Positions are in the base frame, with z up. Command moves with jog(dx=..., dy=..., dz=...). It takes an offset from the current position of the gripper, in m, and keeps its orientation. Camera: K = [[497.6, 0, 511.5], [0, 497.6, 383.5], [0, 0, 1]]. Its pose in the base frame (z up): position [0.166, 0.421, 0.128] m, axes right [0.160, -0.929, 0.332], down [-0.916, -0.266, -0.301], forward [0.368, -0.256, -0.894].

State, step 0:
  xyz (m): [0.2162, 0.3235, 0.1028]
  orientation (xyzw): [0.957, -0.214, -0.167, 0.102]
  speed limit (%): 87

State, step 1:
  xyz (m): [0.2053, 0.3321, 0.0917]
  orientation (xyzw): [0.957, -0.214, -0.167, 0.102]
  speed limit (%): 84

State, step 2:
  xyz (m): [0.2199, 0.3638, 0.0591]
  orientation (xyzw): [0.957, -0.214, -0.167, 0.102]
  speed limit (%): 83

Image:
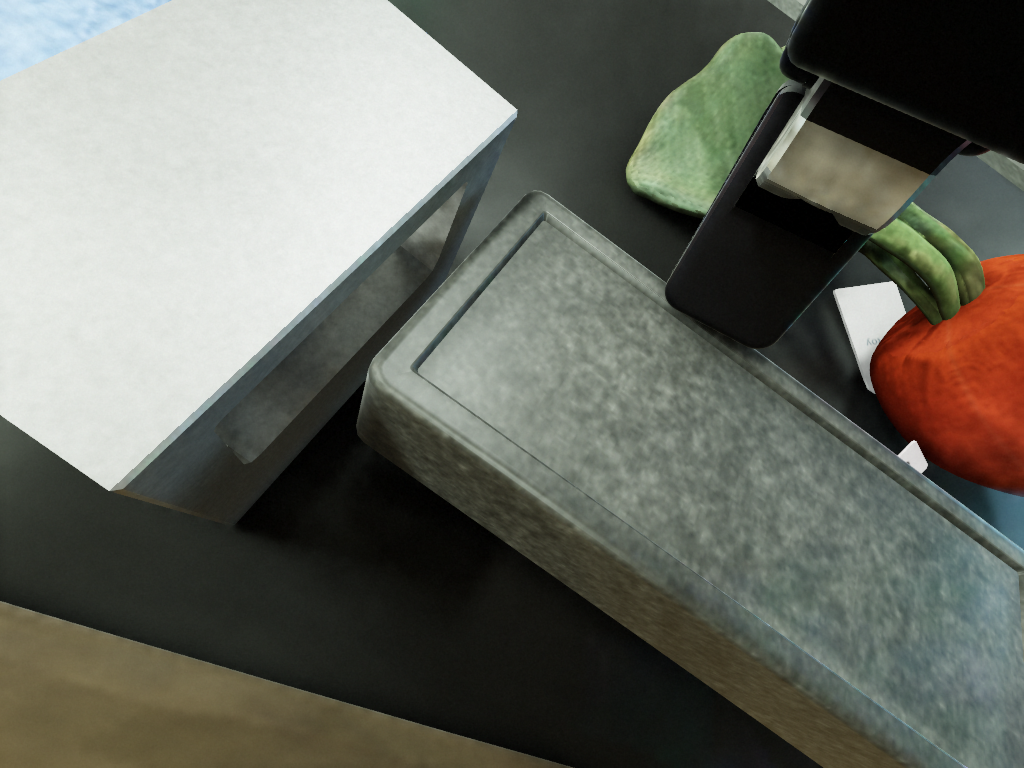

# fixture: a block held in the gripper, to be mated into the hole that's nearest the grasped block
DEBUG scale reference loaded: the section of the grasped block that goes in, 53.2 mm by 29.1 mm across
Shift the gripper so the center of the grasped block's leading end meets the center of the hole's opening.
jog(dx=-0.0102, dy=0.0135, dz=0.0031)
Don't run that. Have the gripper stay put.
jog(dx=0.0000, dy=0.0000, dz=0.0000)
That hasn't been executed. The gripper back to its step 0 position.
jog(dx=-0.0037, dy=-0.0403, dz=0.0437)
